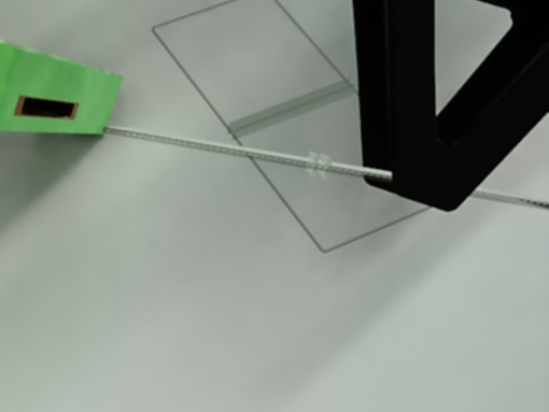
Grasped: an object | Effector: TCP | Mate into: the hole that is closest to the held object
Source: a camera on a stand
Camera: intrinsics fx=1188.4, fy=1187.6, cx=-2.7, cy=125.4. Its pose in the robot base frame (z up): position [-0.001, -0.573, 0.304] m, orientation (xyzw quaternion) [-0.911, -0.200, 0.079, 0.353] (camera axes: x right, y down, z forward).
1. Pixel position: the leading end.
(115, 129)
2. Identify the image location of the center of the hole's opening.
(49, 108)
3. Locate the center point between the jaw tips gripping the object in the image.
(403, 198)
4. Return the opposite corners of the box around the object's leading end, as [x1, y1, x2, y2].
[101, 126, 126, 132]
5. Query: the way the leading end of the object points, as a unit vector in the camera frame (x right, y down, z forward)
[-0.96, -0.17, 0.22]
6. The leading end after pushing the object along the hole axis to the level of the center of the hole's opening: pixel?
(49, 107)
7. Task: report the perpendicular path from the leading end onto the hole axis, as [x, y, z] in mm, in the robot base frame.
[0.0, -0.1, -0.3]
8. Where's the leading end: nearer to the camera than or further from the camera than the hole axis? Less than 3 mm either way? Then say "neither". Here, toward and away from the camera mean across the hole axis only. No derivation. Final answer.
neither
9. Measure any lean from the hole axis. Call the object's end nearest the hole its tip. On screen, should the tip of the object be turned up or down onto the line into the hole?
up
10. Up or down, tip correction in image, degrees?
Up 9°
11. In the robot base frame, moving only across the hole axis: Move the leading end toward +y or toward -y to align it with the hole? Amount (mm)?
0 mm
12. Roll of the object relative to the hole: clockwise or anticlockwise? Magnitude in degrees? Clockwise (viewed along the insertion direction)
0 degrees
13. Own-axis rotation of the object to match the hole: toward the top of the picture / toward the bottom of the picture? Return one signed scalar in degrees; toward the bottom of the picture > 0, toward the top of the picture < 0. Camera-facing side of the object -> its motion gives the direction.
0
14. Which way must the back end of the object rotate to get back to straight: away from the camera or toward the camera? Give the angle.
Toward the camera, 4°
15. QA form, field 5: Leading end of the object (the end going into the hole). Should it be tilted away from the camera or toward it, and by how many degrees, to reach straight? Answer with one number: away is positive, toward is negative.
4°
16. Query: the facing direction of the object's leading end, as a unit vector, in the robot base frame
[-0.99, -0.15, -0.05]
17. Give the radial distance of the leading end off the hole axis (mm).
0
